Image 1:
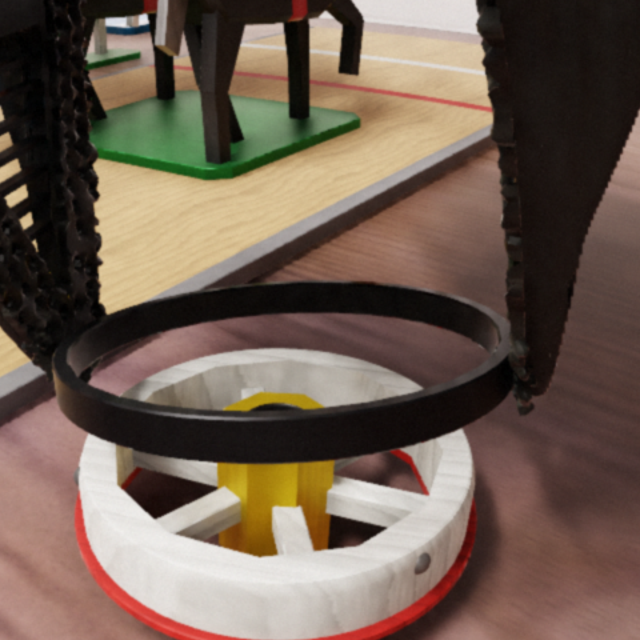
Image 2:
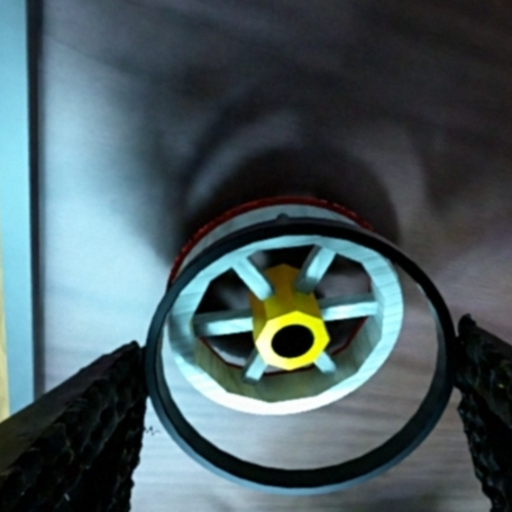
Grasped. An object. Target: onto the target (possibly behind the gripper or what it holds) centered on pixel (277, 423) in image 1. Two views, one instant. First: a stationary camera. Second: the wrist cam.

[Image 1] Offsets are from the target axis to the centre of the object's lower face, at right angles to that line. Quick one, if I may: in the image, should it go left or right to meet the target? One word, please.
left
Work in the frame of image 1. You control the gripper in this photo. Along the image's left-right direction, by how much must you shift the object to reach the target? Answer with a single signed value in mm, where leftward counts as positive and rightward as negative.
+1.0 mm
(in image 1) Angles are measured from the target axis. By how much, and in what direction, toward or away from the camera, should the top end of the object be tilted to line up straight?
12° toward the camera
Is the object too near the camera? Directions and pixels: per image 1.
No
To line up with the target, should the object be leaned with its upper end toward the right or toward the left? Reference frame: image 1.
Its upper end should be leaned toward the right.
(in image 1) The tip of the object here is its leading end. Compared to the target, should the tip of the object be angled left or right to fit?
Left.
